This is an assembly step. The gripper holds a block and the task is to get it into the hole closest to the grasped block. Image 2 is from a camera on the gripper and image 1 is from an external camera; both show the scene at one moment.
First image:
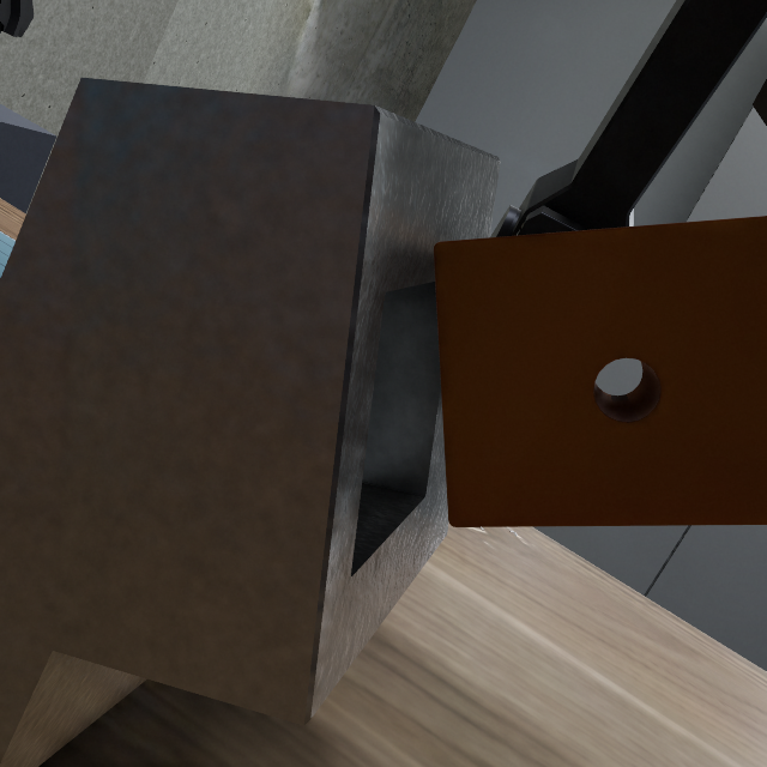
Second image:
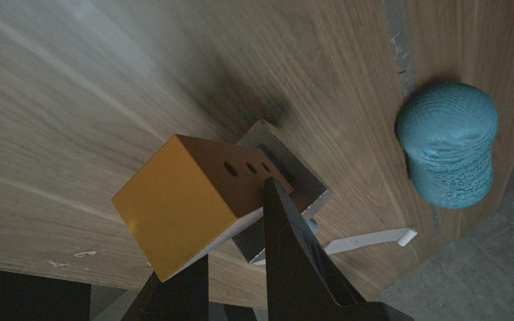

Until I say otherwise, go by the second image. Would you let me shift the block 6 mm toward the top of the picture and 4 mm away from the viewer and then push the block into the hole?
Not yet. Tilt the block's tail end 10° toward the top of the picture and 8° away from the viewer, pivoting on its leading end. Turn it 5° anticlockwise, as seen from its tail end. Then make that move, and slide it straight in.
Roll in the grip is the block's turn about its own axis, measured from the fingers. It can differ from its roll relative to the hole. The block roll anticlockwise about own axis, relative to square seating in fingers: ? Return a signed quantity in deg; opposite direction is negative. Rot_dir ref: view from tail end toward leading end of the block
15
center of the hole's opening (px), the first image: (408, 411)
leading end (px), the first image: (460, 376)
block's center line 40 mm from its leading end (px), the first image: (728, 364)
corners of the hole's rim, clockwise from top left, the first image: (385, 292), (455, 276), (425, 496), (350, 578)
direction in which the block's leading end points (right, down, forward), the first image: [-0.97, 0.04, 0.22]
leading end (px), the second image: (257, 186)
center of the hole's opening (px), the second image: (259, 178)
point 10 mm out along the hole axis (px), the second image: (254, 175)
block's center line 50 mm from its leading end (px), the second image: (229, 193)
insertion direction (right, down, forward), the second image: [0.39, 0.22, 0.90]
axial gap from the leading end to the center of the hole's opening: 7 mm
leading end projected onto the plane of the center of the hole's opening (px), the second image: (260, 187)
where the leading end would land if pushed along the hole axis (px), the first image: (420, 369)
